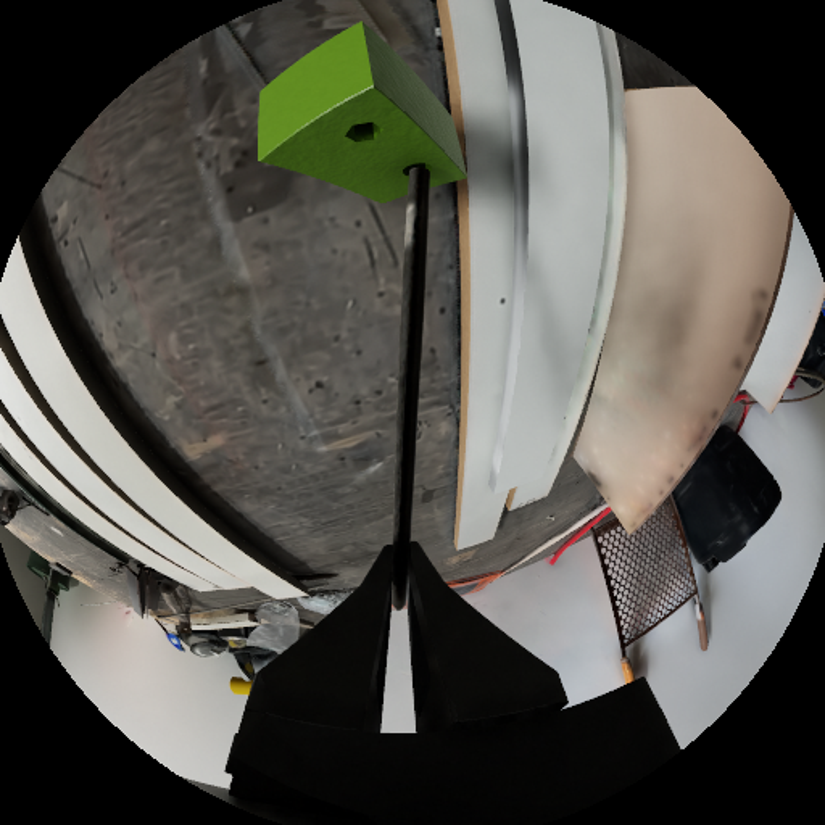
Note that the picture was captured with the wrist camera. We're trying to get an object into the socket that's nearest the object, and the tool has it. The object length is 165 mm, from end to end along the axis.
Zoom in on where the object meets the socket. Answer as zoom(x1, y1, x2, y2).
zoom(350, 110, 520, 280)
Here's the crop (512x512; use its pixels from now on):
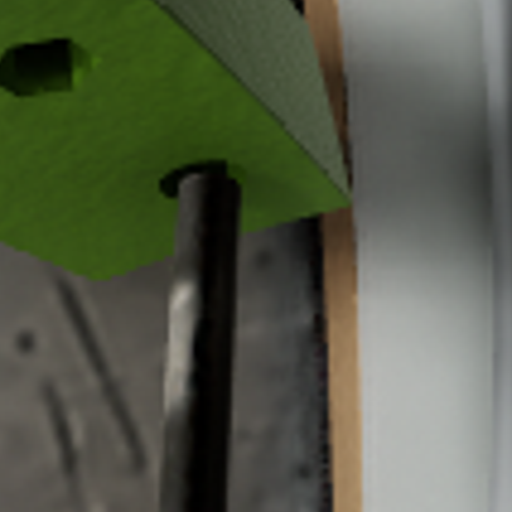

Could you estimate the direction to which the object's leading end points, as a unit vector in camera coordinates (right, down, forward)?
[0.05, -0.98, -0.19]

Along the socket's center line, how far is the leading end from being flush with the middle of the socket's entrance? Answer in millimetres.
3.5 mm

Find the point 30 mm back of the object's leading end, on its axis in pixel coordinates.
(196, 423)

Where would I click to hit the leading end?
(209, 189)

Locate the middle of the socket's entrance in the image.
(203, 181)

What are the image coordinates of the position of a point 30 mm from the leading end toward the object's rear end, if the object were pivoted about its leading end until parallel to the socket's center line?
(252, 430)

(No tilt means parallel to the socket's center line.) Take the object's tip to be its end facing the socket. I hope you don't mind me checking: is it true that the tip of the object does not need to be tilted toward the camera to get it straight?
No

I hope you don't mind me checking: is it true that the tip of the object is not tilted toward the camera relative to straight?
Yes

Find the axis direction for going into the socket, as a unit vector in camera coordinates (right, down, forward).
[-0.14, -0.95, -0.29]

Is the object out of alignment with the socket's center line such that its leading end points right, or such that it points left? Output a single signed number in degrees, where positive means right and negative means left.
10

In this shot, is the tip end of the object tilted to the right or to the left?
It's tilted to the right.

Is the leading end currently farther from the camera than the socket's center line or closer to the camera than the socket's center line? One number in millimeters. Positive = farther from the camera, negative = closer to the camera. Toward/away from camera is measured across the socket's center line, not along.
-4.2

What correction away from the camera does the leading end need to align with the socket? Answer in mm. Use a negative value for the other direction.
4.2
